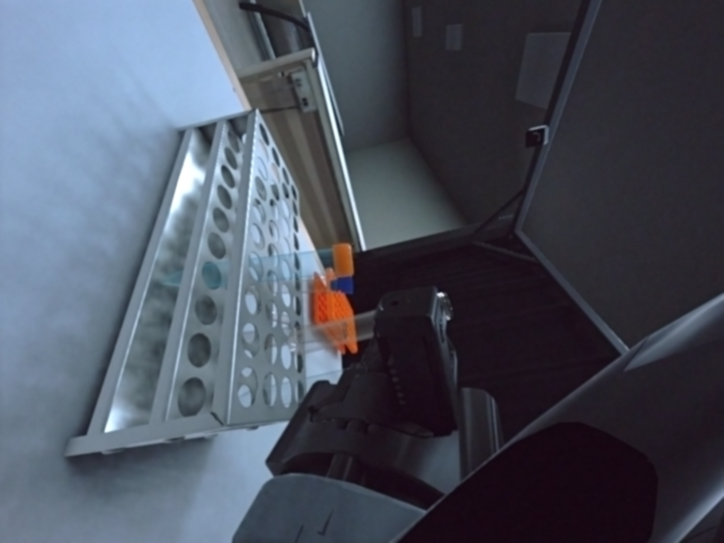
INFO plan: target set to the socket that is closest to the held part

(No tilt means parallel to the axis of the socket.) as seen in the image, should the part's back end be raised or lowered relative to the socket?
it should be lowered.
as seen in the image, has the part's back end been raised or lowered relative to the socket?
it's been raised.
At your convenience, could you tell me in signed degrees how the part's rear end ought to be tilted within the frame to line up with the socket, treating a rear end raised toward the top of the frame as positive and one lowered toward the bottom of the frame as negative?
-3°
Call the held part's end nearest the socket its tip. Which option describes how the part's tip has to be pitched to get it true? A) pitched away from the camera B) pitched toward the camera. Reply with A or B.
B
